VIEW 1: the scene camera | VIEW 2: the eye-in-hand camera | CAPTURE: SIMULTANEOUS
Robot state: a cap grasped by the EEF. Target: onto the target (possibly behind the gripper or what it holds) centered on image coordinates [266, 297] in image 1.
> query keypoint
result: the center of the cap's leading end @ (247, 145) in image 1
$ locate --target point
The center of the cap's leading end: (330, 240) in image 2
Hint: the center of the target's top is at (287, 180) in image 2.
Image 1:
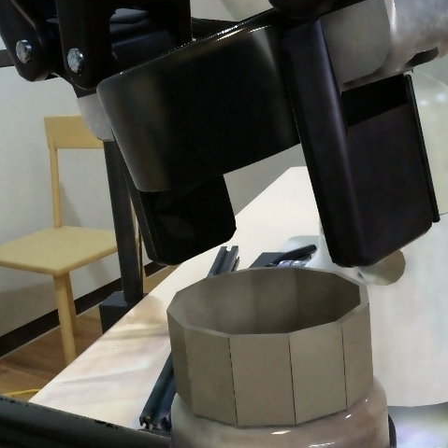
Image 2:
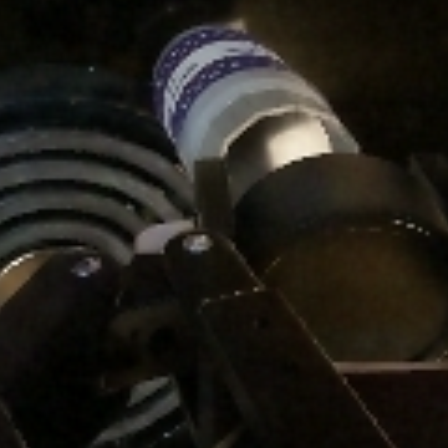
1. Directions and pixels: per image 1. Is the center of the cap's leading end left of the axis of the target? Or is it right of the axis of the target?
left

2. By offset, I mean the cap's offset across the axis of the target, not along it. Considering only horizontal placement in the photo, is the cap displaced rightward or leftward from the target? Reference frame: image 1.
It's displaced leftward.

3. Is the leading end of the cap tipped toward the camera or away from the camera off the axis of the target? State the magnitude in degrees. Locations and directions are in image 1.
3.0° away

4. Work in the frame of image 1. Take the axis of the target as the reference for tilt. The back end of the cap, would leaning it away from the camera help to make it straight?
Yes

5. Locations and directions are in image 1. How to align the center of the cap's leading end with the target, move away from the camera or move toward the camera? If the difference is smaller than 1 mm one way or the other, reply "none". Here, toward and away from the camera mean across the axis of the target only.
away

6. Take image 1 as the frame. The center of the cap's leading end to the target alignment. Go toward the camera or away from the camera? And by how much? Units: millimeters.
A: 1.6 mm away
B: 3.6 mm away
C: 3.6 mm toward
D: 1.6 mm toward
A

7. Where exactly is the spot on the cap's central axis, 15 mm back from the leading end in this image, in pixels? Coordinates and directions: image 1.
(220, 67)

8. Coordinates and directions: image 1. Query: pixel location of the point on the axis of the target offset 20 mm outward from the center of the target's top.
(258, 198)

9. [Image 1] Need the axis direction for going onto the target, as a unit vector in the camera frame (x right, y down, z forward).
[0.12, 0.97, 0.23]

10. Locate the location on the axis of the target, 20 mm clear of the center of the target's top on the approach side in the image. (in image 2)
(313, 212)

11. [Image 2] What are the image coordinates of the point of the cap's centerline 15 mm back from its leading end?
(345, 289)

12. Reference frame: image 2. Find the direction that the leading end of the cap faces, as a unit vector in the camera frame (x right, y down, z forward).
[-0.04, -0.47, 0.88]

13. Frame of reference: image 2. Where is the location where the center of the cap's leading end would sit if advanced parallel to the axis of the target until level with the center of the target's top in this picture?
(289, 187)

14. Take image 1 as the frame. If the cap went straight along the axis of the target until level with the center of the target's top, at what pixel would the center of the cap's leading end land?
(261, 300)
